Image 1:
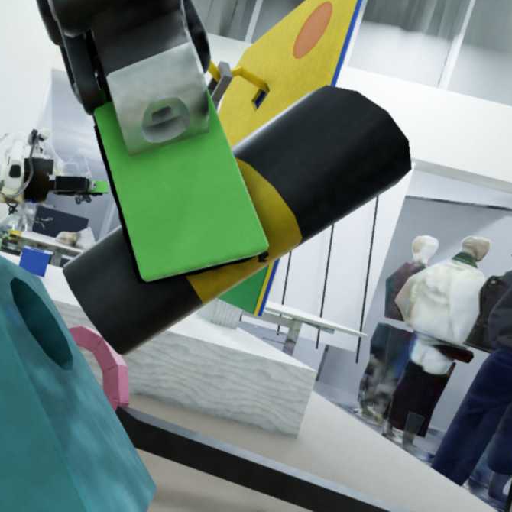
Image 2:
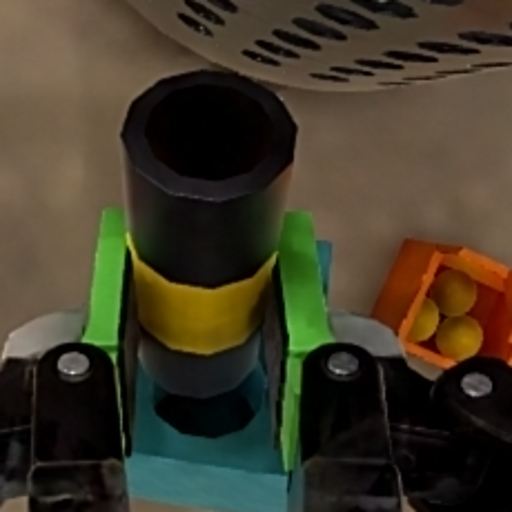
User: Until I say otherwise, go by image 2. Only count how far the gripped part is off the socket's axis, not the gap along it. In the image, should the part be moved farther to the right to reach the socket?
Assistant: Yes
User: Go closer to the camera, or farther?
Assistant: Closer.
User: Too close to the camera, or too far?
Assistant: Too far.
